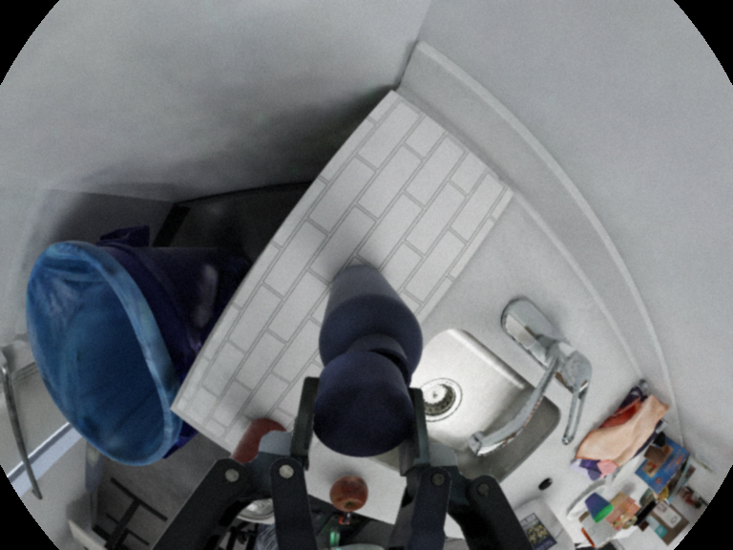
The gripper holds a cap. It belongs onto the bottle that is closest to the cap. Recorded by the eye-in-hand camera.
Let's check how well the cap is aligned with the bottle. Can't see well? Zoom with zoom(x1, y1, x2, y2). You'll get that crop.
zoom(270, 300, 450, 480)
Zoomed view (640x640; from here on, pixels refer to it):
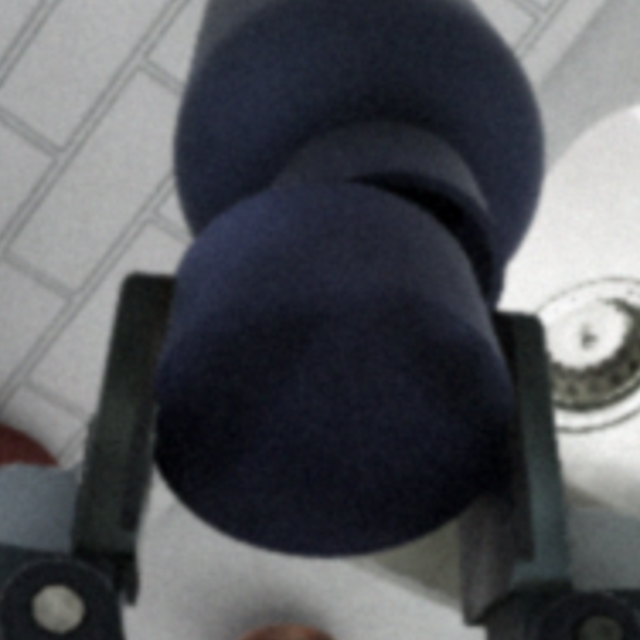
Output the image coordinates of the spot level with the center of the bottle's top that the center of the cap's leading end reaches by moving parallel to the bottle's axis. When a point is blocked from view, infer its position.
(319, 269)
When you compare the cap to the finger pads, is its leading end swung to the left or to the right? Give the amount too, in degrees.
0°
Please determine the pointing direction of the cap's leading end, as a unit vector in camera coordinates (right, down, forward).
[-0.05, -0.17, 0.98]
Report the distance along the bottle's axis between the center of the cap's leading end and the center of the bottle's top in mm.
13.3 mm
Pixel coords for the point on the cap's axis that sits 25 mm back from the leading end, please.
(330, 427)
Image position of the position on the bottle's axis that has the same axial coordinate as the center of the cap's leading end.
(397, 327)
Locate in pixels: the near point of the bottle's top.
(371, 172)
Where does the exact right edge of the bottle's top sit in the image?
(507, 259)
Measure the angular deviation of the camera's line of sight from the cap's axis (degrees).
33°
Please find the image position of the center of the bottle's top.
(387, 281)
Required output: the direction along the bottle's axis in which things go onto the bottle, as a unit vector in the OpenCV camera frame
[-0.07, -0.15, 0.99]
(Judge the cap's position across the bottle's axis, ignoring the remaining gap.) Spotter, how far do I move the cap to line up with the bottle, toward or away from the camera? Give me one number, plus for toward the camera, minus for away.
-3.8 mm
